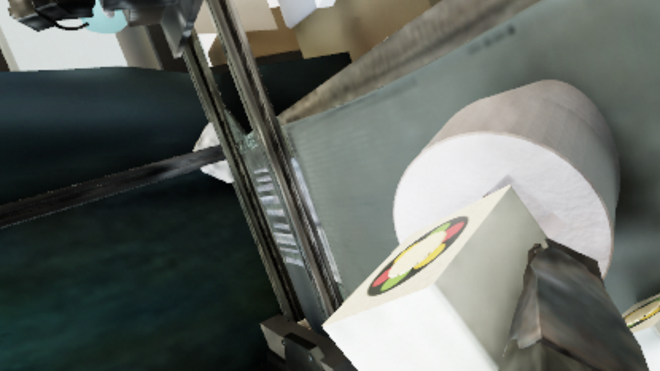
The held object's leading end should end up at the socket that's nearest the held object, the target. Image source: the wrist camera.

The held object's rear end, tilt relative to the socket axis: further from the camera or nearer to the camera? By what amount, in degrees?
Further, 6°
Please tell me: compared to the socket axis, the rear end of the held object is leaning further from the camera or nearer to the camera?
Further
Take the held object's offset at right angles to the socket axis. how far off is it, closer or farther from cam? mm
closer, 20 mm
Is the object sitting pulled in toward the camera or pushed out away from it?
Pulled in toward the camera, 20 mm.
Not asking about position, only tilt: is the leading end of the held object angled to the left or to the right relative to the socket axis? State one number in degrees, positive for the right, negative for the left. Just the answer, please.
9
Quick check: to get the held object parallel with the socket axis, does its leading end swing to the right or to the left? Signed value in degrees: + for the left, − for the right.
9
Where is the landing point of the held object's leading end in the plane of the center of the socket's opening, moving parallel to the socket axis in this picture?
[508, 184]
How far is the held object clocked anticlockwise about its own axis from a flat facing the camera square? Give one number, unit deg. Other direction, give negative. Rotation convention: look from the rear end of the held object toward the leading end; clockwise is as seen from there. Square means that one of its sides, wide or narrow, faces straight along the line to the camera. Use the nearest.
-23
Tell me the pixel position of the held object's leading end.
[480, 244]
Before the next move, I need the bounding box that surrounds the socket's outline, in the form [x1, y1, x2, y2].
[432, 172, 568, 292]
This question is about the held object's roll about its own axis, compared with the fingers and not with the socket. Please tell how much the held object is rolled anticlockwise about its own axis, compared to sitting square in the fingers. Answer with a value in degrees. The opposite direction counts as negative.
-11
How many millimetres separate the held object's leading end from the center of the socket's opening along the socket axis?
33 mm
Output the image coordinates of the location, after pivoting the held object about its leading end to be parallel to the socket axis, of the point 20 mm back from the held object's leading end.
[457, 295]
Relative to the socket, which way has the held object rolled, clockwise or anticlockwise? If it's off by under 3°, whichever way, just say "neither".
Clockwise
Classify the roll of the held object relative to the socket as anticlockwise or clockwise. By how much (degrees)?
Clockwise, 13°
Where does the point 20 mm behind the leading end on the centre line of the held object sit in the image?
[442, 295]
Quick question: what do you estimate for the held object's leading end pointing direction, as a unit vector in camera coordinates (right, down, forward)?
[0.46, -0.47, 0.75]
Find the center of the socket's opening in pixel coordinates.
[496, 236]
